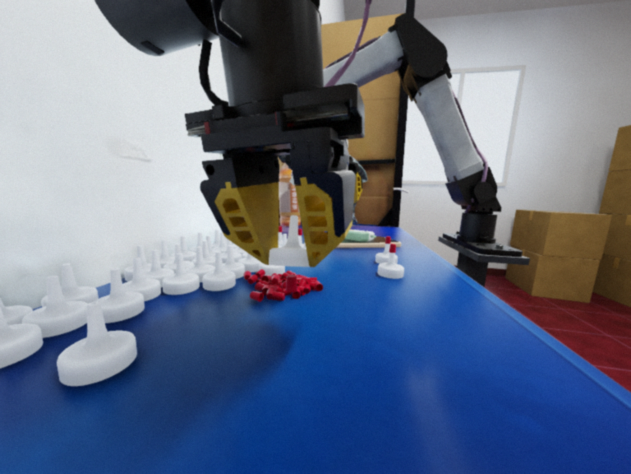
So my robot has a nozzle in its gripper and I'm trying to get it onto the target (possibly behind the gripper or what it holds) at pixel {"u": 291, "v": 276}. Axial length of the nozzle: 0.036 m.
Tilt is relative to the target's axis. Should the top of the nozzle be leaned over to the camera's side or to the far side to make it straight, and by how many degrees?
To the camera's side, 15.0 degrees.
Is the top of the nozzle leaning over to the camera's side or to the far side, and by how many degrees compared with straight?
To the far side, 15.0 degrees.
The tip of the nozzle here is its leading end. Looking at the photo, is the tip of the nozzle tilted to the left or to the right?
To the left.
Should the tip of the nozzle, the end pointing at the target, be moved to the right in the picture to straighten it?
Yes
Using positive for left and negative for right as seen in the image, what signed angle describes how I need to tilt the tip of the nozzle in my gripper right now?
-2.1°
